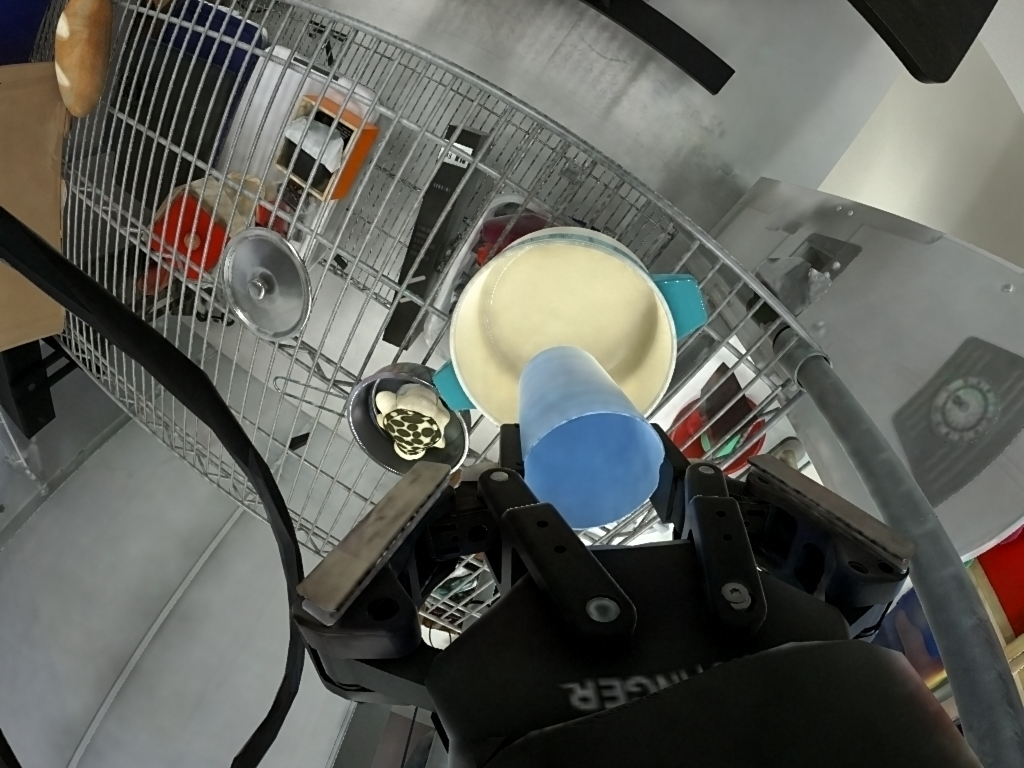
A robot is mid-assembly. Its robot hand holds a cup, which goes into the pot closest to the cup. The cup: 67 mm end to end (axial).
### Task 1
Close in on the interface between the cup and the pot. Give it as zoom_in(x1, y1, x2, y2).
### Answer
zoom_in(320, 130, 750, 560)
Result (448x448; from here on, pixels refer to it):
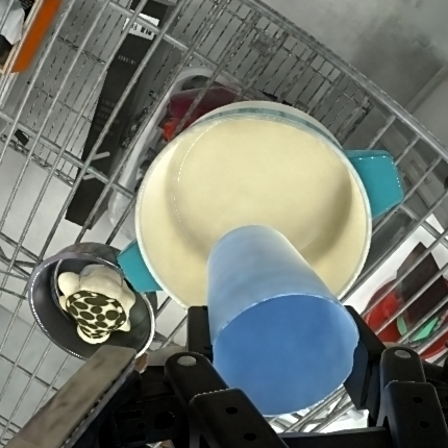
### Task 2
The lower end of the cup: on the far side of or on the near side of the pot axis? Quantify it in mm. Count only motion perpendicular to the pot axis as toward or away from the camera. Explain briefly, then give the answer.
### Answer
Leading end at (250, 264), pot at (251, 234)
Gap along the axis ≈ 40.6 mm
Pushed straight in, it lands at (256, 223)
Its miss has a component of 11.4 px to the near side
Scale that way ≈ 1.76 px/mm
Offset = 11.4 / 1.76 = 6.5 mm
Answer: 6.5 mm to the near side
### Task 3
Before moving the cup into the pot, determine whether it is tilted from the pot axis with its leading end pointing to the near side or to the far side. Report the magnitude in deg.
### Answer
5° to the far side
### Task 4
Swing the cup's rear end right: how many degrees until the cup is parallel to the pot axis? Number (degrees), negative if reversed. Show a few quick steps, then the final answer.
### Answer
Leading end at (250, 264)
50 mm back along its center line: (275, 331)
If it were straight, that would be at (239, 338)
The difference has a component of 34.0 px right
At about 2.94 px/mm, that's 34.0 / 2.94 = 11.6 mm
Its rear end leans asin(11.6 / 50) = 13° that way, so its leading end points left
Answer: -13
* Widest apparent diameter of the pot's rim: 229 px
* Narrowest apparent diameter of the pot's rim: 206 px
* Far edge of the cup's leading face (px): (245, 302)
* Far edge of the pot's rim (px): (237, 325)
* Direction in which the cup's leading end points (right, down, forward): [-0.07, -0.45, 0.89]
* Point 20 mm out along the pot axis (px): (248, 253)
